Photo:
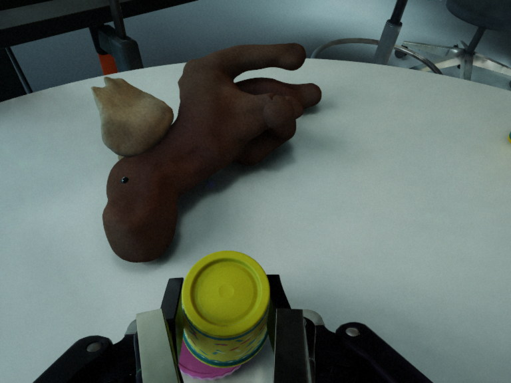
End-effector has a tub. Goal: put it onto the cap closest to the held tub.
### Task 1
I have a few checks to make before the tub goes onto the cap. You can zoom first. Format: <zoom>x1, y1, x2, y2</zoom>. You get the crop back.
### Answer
<zoom>130, 163, 350, 383</zoom>
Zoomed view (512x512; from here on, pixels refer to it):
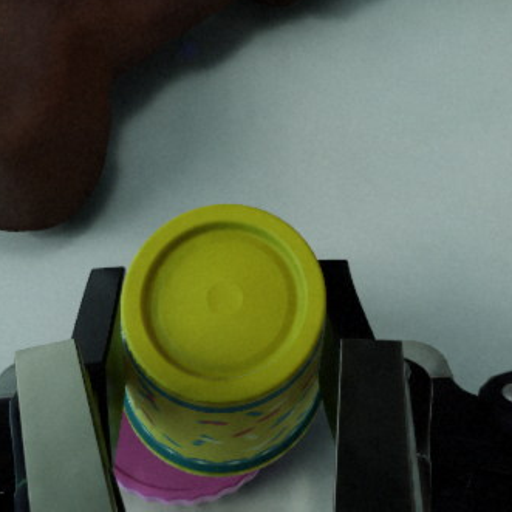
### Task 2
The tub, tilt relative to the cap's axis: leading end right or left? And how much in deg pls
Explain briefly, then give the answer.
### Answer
Leading end at (224,364)
30 mm back along its center line: (224,324)
If it were straight, that would be at (225,307)
The difference has a component of 1.7 px left
At about 5.04 px/mm, that's 1.7 / 5.04 = 0.3 mm
Its back end leans asin(0.3 / 30) = 1° that way, so its leading end points right
Answer: right, 1°
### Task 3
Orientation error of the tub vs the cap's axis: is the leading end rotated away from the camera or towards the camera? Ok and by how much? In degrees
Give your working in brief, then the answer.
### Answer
If it were straight, the tub would be seen about 21° from end-on
It's seen about 15° from end-on
Its back end leans 21 - 15 = 6° towards the camera, so its leading end points away from the camera
Answer: away, 6°
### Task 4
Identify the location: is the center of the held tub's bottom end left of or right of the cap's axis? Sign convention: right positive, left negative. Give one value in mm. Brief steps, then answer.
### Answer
Leading end at (224,364), cap at (187,383)
Gap along the axis ≈ 16.7 mm
Pushed straight on, it lands at (223,391)
Its miss has a component of 35.8 px right
Scale that way ≈ 4.14 px/mm
Offset = 35.8 / 4.14 = 8.6 mm
Answer: 8.6
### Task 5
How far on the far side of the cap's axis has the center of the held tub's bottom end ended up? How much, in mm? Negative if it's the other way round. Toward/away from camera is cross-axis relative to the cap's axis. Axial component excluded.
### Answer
-2.5
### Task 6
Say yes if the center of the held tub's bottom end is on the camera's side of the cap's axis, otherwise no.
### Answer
yes
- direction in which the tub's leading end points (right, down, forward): [-0.07, 0.56, 0.82]
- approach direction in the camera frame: [-0.07, 0.66, 0.75]
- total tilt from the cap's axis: 7°
